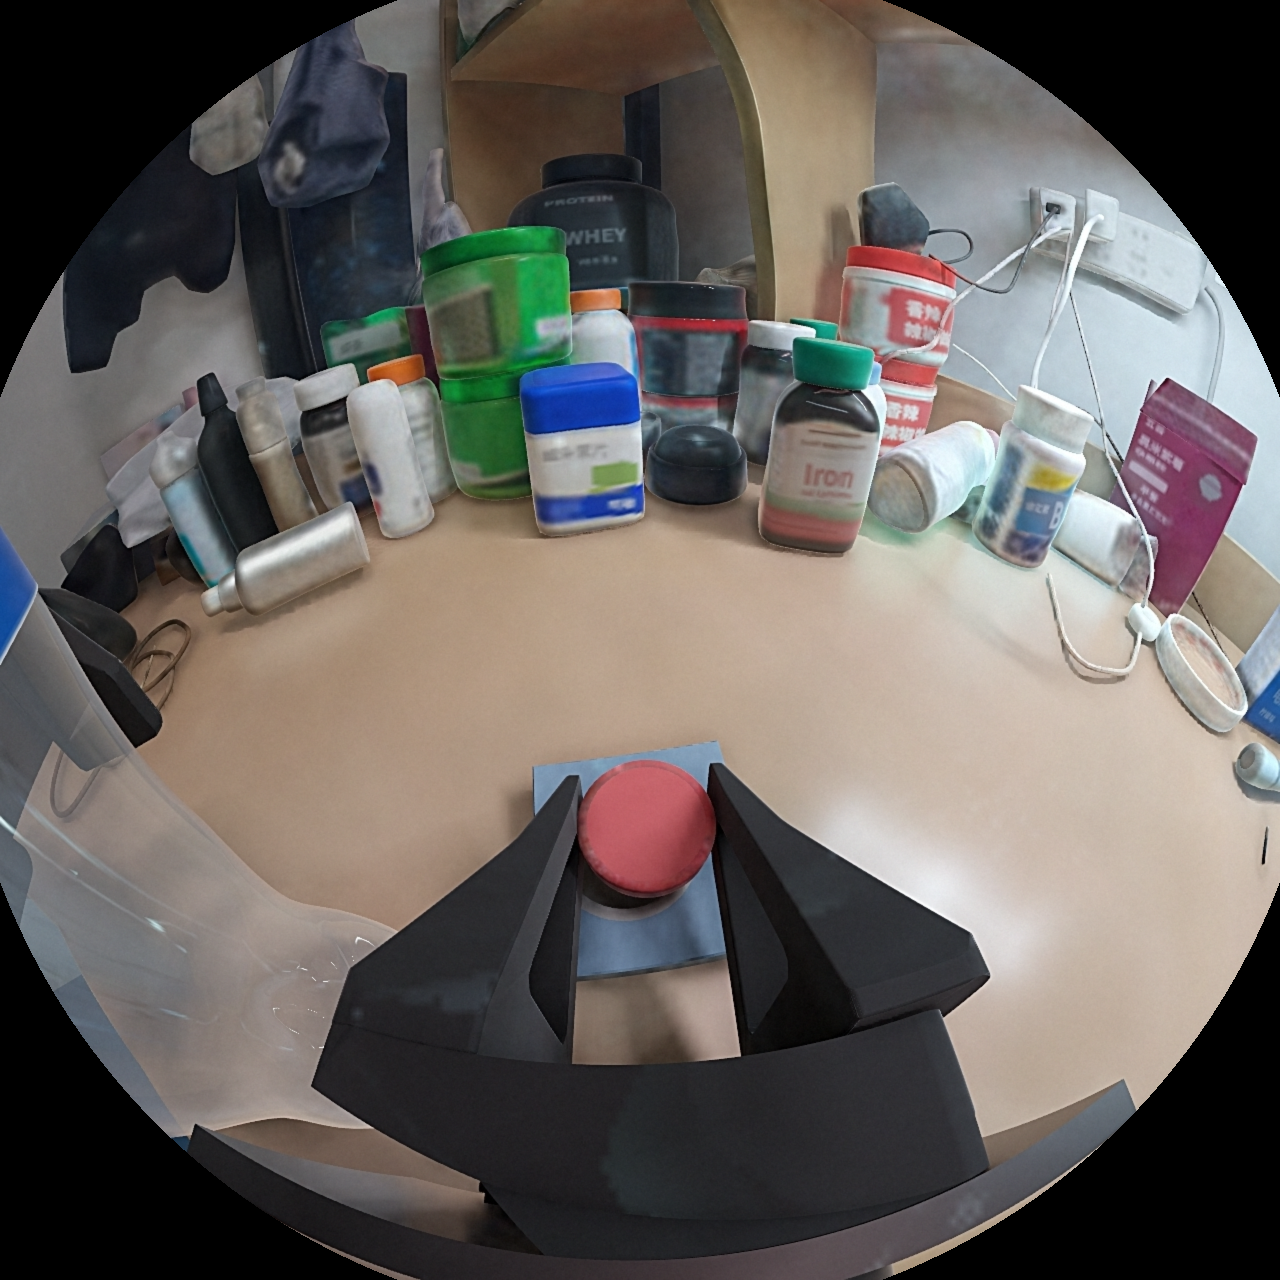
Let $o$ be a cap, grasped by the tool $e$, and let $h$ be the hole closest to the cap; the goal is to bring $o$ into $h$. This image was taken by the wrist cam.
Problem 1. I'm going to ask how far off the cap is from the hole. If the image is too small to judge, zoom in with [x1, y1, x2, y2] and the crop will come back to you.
[470, 710, 790, 1030]
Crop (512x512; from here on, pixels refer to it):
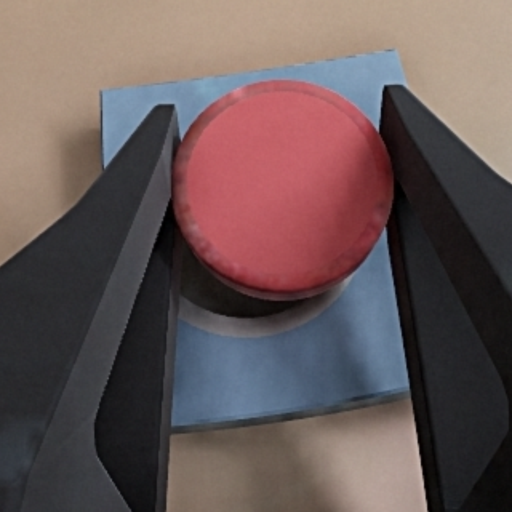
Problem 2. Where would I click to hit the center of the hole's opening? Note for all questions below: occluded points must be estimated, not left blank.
[247, 226]
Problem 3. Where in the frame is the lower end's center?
[281, 202]
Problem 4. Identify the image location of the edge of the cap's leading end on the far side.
[269, 108]
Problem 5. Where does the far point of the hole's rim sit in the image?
[238, 142]
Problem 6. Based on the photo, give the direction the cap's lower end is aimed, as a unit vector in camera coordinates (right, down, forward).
[0.01, 0.55, 0.83]
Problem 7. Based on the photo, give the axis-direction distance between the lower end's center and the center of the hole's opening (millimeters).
12.1
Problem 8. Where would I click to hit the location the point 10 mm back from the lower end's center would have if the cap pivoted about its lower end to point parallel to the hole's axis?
[280, 177]
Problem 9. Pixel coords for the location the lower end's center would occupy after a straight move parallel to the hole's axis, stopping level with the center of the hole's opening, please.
[283, 227]
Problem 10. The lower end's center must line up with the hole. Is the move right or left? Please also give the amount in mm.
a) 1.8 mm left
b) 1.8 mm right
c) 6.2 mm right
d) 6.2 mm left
d
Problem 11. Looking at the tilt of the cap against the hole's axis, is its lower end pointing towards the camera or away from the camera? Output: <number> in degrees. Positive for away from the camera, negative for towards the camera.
+12
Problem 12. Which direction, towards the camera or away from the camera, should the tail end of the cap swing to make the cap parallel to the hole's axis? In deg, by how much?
12° away
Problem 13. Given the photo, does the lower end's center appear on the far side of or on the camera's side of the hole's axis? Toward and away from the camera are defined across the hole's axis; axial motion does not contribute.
Camera's side
